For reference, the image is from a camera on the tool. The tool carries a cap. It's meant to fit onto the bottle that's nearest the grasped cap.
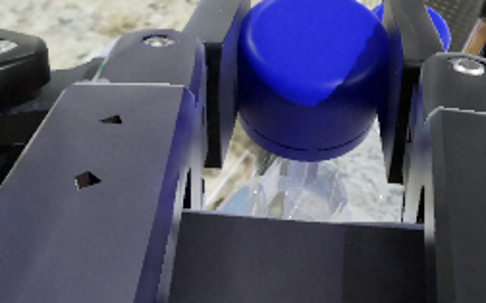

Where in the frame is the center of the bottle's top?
(303, 191)

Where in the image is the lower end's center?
(305, 102)

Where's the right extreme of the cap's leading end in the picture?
(375, 113)

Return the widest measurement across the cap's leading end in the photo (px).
142 px

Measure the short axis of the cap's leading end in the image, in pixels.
111 px

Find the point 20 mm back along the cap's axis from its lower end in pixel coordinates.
(315, 34)

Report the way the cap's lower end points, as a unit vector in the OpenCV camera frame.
[-0.10, 0.66, 0.74]

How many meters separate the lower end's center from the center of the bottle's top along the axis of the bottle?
0.0399 m

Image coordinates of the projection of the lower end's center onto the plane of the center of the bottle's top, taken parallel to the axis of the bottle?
(292, 199)

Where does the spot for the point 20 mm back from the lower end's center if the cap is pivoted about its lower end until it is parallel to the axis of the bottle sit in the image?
(315, 34)

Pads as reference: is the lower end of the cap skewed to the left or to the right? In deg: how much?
left, 2.0 degrees

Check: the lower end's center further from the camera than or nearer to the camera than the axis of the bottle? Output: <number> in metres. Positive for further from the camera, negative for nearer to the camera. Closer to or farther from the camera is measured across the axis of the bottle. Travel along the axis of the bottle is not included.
-0.0027

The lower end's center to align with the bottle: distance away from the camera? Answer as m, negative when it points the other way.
0.0027

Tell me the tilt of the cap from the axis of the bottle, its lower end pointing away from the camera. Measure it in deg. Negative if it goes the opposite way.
-0.1
